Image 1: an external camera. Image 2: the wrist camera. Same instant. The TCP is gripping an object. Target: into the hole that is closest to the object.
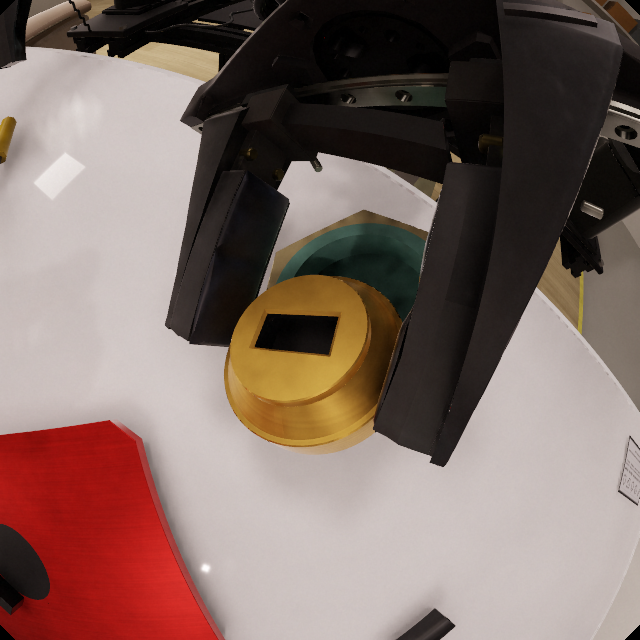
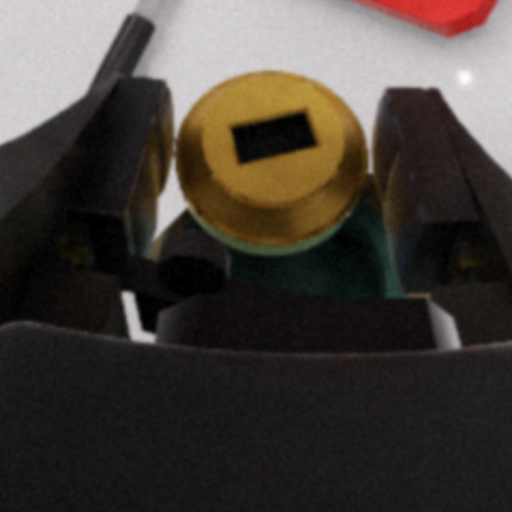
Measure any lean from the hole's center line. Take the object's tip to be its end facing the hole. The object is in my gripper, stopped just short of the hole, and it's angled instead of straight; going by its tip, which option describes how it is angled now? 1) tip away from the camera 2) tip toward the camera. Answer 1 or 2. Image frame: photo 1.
2

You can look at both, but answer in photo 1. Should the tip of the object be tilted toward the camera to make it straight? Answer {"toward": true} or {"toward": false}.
{"toward": false}

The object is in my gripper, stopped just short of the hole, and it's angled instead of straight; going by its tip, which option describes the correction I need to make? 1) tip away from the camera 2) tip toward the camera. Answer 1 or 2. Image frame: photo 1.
1

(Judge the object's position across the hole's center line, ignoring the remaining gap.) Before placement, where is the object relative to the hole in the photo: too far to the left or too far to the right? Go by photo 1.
It's too far to the left.

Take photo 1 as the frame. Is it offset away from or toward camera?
Toward

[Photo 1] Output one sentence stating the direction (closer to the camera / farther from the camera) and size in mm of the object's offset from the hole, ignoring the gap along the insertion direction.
The object is 20.1 mm closer to the camera.

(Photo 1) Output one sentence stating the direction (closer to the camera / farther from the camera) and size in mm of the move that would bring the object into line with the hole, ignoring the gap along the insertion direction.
Move it 20.1 mm farther from the camera.
